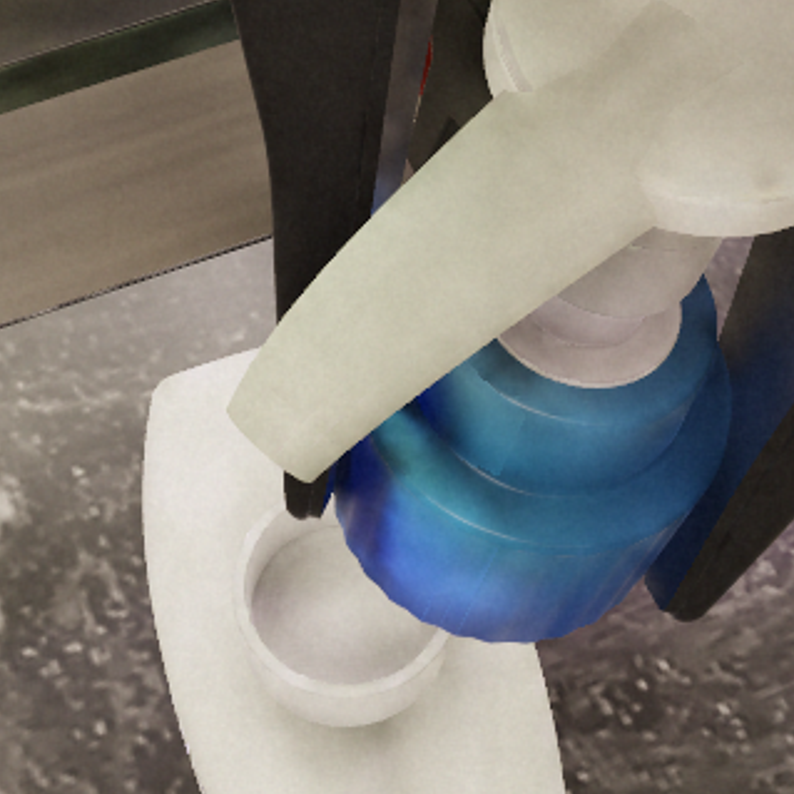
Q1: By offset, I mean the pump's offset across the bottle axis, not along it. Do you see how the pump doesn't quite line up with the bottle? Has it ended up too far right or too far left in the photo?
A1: It's ended up too far right.
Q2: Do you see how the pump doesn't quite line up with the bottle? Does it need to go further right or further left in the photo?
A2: It needs to go further left.
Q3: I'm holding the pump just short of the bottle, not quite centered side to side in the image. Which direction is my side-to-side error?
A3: Rightward.
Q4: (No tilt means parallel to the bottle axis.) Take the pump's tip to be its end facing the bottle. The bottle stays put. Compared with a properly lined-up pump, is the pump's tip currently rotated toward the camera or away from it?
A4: The tip is rotated 2.7° toward the camera.
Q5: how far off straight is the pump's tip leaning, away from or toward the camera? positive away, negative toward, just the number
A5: -2.7°
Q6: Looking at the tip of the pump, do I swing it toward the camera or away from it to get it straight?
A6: Away
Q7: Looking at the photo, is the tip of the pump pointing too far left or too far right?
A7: It's pointing too far left.
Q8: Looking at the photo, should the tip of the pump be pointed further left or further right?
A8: It should be pointed further right.
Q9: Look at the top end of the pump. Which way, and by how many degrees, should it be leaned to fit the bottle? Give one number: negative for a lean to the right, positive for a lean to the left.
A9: +4.0°
